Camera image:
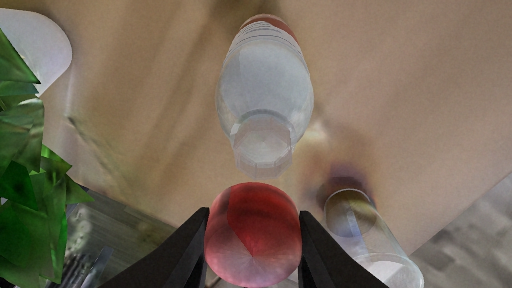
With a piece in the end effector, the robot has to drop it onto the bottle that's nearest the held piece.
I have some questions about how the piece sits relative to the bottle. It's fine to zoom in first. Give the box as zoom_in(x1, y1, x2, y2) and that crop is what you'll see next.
zoom_in(130, 78, 340, 288)
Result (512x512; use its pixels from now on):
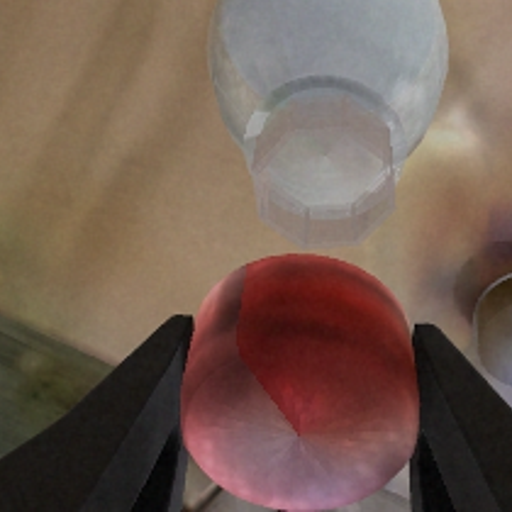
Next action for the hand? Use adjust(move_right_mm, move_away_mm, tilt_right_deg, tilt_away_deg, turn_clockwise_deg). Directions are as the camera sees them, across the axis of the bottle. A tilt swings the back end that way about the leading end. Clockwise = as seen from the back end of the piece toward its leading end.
adjust(2.7, -5.9, -1, 1, 0)
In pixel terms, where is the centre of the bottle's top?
[323, 190]
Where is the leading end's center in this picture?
[302, 344]
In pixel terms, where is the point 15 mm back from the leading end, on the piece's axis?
[300, 422]
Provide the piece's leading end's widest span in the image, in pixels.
218 px
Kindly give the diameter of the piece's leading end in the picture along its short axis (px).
168 px
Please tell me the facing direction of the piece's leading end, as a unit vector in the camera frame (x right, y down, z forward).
[0.02, -0.48, 0.88]
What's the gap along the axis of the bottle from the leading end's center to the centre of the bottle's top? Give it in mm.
33.7 mm
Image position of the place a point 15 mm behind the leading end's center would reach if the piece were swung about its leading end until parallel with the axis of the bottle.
[299, 423]
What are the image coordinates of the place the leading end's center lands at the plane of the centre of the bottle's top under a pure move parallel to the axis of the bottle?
[308, 217]
